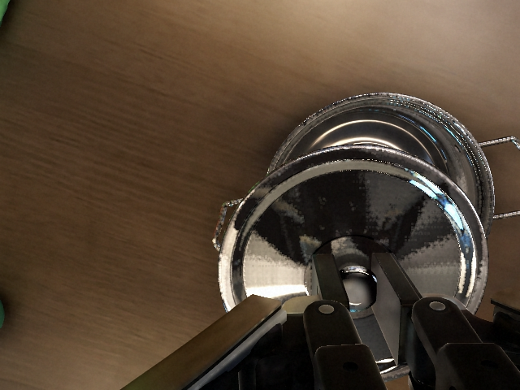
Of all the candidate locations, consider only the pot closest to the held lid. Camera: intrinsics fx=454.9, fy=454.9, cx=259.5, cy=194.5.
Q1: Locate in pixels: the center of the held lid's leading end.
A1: [350, 273]

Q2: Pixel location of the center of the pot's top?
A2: [376, 211]

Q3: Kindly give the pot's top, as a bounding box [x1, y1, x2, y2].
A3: [260, 92, 493, 317]

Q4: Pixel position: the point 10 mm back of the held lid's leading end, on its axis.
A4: [354, 287]

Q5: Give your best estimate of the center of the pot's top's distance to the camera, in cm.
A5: 20.2 cm

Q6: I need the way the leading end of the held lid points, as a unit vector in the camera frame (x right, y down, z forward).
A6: [0.04, -0.31, 0.95]

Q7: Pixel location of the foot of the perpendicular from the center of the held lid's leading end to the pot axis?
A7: [394, 231]

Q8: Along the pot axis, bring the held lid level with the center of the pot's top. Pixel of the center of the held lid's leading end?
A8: [339, 248]

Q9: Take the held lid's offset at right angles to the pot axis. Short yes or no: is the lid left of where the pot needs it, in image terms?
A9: Yes

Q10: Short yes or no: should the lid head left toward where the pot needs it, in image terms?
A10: No

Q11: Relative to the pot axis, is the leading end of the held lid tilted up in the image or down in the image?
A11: Up

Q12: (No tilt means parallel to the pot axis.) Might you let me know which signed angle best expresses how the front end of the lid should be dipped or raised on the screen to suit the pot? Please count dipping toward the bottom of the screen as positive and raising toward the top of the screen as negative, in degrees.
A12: +6°

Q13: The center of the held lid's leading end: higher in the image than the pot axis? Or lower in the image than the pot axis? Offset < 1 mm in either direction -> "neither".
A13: Lower

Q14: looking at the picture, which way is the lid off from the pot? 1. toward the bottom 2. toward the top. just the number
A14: 1
